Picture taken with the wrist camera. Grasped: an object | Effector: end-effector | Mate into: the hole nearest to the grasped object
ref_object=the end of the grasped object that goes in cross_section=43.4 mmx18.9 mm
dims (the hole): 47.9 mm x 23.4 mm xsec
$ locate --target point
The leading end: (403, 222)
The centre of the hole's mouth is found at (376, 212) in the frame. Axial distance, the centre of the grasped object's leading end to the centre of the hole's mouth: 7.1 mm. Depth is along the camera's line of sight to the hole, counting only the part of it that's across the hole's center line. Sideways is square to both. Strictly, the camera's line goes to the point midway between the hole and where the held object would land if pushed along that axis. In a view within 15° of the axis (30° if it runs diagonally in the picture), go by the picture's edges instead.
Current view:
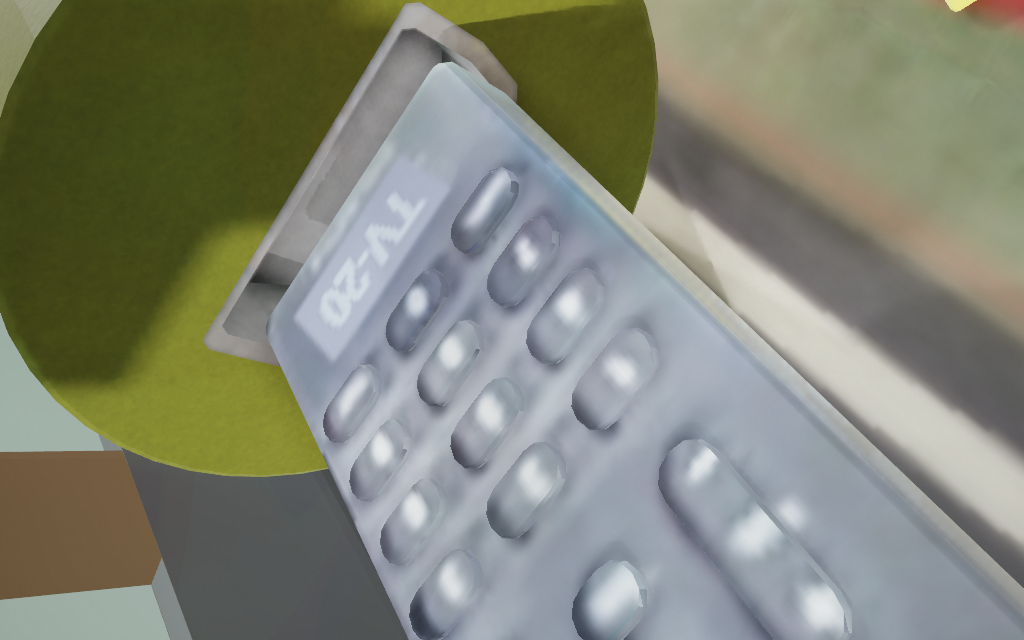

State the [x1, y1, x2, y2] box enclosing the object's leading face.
[262, 58, 522, 347]
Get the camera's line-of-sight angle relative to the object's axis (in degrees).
39 degrees
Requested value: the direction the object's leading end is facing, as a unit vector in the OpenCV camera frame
[-0.44, -0.59, 0.67]
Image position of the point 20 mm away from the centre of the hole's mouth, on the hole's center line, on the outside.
(443, 292)
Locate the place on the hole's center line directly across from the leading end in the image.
(398, 239)
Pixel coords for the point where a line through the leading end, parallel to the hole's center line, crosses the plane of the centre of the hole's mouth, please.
(380, 196)
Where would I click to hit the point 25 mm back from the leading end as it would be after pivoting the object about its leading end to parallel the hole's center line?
(498, 331)
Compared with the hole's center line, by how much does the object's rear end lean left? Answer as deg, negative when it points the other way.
4
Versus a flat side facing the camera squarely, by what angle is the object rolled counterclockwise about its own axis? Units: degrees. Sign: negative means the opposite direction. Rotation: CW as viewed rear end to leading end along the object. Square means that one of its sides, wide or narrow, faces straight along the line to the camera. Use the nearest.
26
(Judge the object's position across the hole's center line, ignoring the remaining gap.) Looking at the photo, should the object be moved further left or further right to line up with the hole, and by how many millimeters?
Further left, 1.9 mm
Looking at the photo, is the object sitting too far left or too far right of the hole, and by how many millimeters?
Too far right, 1.9 mm
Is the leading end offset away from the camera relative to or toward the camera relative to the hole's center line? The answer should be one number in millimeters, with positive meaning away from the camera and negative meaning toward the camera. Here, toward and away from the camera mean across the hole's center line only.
-1.7
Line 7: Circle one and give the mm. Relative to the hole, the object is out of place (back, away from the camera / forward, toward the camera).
Forward, toward the camera, 1.7 mm
